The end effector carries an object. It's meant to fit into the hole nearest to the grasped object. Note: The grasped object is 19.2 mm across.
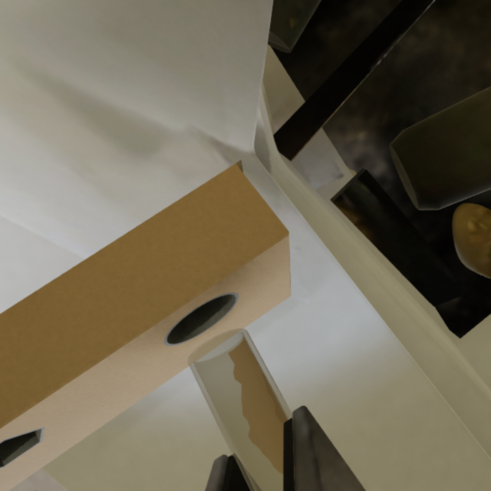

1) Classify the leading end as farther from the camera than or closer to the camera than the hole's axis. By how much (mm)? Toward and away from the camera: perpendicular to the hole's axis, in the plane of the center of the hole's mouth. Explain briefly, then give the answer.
Leading end at (217, 346), hole at (202, 319)
Gap along the axis ≈ 6.4 mm
Pushed straight in, it lands at (205, 328)
Its miss has a component of 9.1 px farther from the camera
Scale that way ≈ 0.96 px/mm
Offset = 9.1 / 0.96 = 9.5 mm
Final answer: farther, 9.5 mm
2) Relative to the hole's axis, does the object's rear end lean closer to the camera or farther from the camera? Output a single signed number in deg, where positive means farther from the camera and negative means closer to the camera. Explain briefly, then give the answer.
If it were straight, the object would be seen about 77° from end-on
It's seen about 73° from end-on
Its rear end leans 77 - 73 = 4° closer to the camera, so its leading end points farther from the camera
Final answer: -4
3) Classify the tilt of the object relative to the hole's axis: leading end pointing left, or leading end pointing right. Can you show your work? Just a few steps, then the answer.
Leading end at (217, 346)
30 mm back along its center line: (267, 444)
If it were straight, that would be at (277, 437)
The difference has a component of 12.1 px left
At about 3.8 px/mm, that's 12.1 / 3.8 = 3.2 mm
Its rear end leans asin(3.2 / 30) = 6° that way, so its leading end points right
Final answer: right
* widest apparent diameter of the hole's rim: 82 px
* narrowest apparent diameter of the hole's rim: 23 px
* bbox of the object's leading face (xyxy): [187, 328, 247, 364]
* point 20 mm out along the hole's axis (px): (242, 380)
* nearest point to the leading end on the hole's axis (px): (214, 338)
